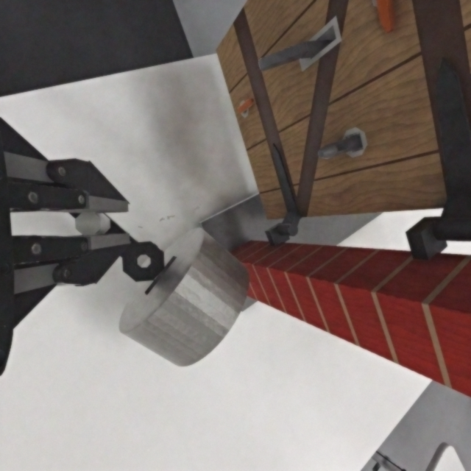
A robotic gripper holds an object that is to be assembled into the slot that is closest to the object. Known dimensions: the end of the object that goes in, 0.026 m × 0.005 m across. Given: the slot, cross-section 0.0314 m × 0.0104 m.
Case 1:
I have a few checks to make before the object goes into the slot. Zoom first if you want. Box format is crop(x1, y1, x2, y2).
crop(70, 170, 210, 310)
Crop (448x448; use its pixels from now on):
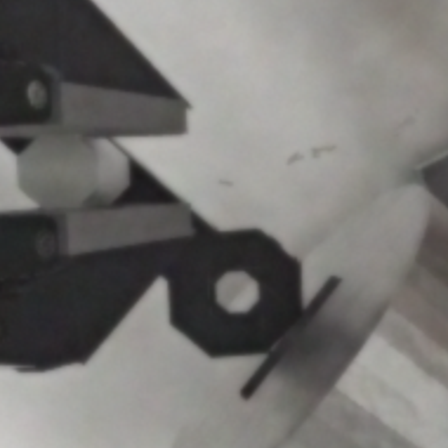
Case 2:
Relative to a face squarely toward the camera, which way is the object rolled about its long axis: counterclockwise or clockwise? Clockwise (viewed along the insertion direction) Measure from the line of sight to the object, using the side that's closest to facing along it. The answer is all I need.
clockwise
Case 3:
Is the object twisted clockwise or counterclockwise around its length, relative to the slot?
clockwise
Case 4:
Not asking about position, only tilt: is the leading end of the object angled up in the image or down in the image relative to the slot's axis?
down
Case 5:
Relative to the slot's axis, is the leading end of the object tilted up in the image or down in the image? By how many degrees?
down, 4.2°
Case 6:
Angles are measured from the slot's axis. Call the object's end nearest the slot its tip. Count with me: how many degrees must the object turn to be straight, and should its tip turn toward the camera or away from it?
9.6 degrees, away from the camera.
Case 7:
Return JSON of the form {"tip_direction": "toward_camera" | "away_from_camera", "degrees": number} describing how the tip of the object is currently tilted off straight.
{"tip_direction": "toward_camera", "degrees": 9.6}
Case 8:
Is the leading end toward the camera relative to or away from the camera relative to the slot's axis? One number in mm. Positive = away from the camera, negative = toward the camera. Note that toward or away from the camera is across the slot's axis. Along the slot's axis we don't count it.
-2.2
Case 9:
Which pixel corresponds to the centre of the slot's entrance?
(290, 335)
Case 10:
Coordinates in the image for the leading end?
(285, 332)
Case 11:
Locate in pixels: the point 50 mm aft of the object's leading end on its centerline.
(93, 169)
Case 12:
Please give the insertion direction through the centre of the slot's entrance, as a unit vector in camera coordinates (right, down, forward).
[0.69, 0.63, 0.36]
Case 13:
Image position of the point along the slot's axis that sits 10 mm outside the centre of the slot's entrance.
(253, 308)
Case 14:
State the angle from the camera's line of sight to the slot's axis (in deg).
75.9°
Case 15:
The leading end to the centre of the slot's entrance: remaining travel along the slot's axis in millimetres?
1.9 mm
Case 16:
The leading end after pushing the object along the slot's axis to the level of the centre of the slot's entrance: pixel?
(292, 337)
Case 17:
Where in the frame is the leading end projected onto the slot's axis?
(283, 330)
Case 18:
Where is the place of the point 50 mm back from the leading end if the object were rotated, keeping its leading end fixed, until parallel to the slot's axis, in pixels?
(75, 179)
